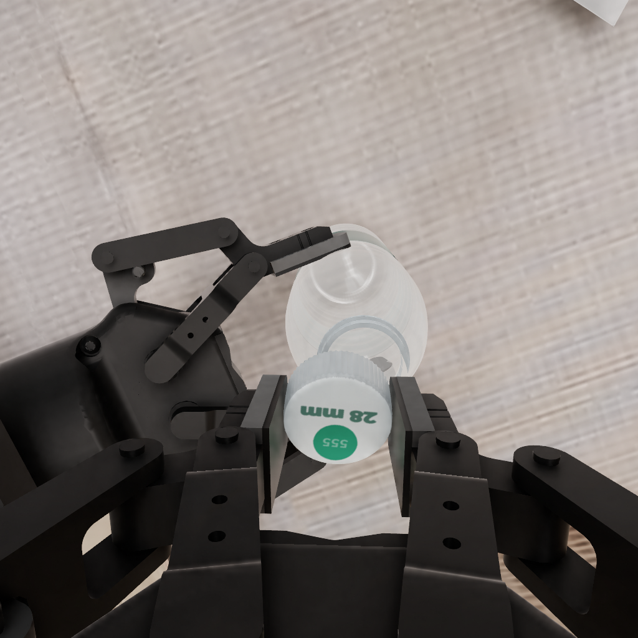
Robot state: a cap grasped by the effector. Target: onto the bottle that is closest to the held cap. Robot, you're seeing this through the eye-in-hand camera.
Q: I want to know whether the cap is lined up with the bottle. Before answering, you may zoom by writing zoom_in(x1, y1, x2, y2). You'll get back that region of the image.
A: zoom_in(210, 260, 460, 510)
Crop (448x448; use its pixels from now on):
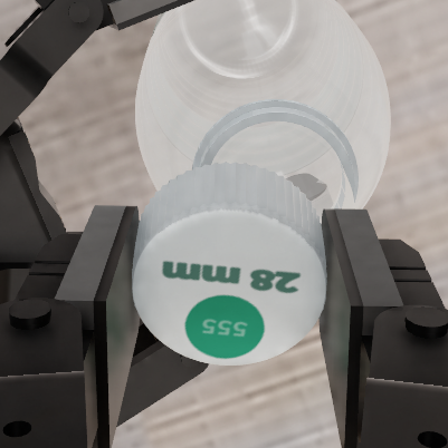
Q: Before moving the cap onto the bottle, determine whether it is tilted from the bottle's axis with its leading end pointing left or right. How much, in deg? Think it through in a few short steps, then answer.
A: Leading end at (229, 242)
10 mm back along its center line: (229, 278)
If it were straight, that would be at (230, 266)
The difference has a component of 2.9 px left
At about 6.43 px/mm, that's 2.9 / 6.43 = 0.5 mm
Its back end leans asin(0.5 / 10) = 3° that way, so its leading end points right
So: 3 degrees right
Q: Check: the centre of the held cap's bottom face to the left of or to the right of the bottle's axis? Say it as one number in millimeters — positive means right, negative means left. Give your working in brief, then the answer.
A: Leading end at (229, 242), bottle at (280, 211)
Gap along the axis ≈ 10.9 mm
Pushed straight on, it lands at (228, 219)
Its miss has a component of 52.5 px left
Scale that way ≈ 5.7 px/mm
Offset = 52.5 / 5.7 = 9.2 mm
So: -9.2
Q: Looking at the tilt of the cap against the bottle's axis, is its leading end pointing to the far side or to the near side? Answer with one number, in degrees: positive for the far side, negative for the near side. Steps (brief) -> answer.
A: If it were straight, the cap would be seen about 22° from end-on
It's seen about 34° from end-on
Its back end leans 34 - 22 = 12° to the far side, so its leading end points to the near side
So: -12
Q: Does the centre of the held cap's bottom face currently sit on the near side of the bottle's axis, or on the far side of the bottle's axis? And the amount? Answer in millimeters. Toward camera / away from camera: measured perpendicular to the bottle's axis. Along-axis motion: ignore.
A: 0.5 mm to the far side
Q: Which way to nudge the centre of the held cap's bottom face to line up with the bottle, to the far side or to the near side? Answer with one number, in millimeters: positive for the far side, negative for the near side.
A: -0.5
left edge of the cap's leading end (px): (137, 251)
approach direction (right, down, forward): [0.02, -0.24, 0.97]
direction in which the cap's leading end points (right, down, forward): [0.04, -0.43, 0.90]
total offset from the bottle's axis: 9.2 mm
